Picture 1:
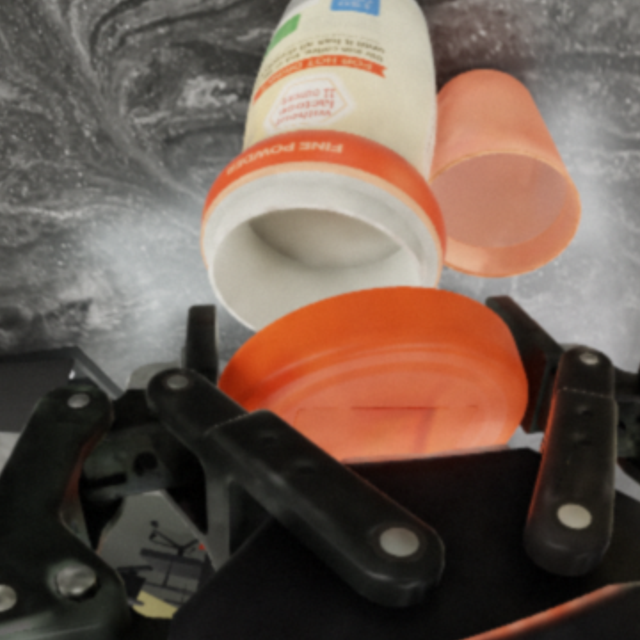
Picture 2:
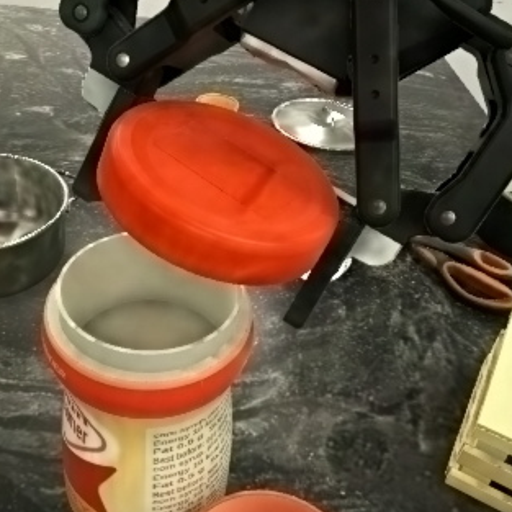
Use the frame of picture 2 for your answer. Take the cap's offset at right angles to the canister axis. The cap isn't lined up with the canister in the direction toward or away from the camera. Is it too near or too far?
Too near

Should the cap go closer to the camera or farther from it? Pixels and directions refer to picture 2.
Farther

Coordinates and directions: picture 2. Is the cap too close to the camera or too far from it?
Too close

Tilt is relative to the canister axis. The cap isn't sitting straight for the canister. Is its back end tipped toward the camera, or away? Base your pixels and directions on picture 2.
Toward

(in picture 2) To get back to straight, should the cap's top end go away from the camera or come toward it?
Away

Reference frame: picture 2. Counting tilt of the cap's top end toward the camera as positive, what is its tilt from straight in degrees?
1.7°

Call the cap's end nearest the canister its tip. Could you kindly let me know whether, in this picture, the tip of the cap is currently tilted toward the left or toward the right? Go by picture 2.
The tip is tilted toward the left.

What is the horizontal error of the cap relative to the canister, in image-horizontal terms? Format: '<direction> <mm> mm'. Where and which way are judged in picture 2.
right 19.7 mm
